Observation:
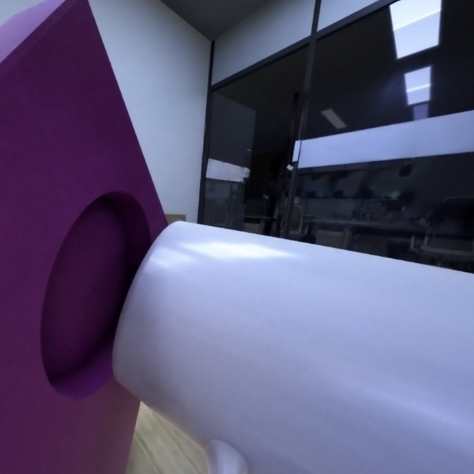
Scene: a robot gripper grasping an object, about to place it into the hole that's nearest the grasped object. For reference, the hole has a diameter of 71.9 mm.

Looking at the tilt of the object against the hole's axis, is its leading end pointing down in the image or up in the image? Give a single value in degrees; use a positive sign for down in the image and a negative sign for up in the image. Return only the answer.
-11

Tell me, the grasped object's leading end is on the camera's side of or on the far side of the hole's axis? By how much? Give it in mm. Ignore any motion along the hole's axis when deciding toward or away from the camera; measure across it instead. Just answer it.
17.9 mm to the far side

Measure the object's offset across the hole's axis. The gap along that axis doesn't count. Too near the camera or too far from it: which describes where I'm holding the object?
Too far from it.
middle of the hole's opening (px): [118, 286]
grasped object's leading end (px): [155, 294]
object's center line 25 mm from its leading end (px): [211, 319]
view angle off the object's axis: 75°
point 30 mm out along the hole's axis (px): [198, 303]
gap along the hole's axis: 9.5 mm
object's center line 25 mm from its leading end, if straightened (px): [214, 306]
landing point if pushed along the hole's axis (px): [135, 290]
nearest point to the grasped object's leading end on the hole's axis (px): [141, 291]
